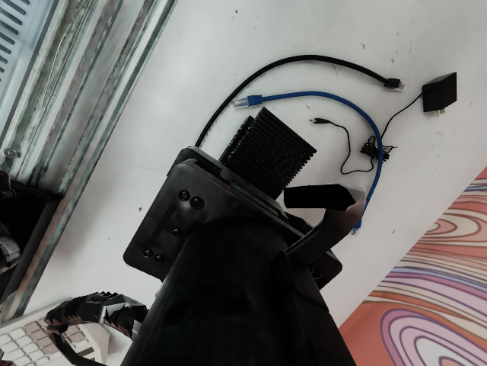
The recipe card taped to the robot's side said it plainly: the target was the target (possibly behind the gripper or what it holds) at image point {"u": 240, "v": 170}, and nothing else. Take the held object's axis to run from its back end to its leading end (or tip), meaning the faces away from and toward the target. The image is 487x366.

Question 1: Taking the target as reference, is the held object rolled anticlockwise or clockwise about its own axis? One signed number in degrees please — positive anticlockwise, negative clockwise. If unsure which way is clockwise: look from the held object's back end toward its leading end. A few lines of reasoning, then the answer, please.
Across its leading end, its midline runs from [223, 165] to [267, 195]
Matched to the target, that would run from [223, 164] to [267, 195]
So it's rolled about 0°
So: 0
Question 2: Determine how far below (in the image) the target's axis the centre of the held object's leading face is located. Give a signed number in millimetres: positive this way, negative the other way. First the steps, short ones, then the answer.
Leading end at [246, 180], target at [240, 170]
Gap along the axis ≈ 44.0 mm
Pushed straight on, it lands at [240, 173]
Its miss has a component of 2.6 px toward the bottom of the picture
Scale that way ≈ 0.66 px/mm
Offset = 2.6 / 0.66 = 3.9 mm
So: 3.9
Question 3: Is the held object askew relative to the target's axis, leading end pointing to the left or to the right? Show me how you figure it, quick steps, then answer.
Leading end at [246, 180]
10 mm back along its center line: [246, 183]
If it were straight, that would be at [248, 183]
The difference has a component of 1.4 px to the left
At about 0.86 px/mm, that's 1.4 / 0.86 = 1.6 mm
Its back end leans asin(1.6 / 10) = 9° that way, so its leading end points to the right
So: Right
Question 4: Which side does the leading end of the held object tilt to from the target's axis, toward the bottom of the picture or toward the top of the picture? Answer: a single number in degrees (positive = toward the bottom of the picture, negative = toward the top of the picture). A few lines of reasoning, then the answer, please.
Leading end at [246, 180]
10 mm back along its center line: [246, 183]
If it were straight, that would be at [248, 183]
The difference has a component of 0.2 px toward the bottom of the picture
At about 0.84 px/mm, that's 0.2 / 0.84 = 0.2 mm
Its back end leans asin(0.2 / 10) = 1° that way, so its leading end points toward the top of the picture
So: -1
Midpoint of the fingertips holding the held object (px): [238, 193]
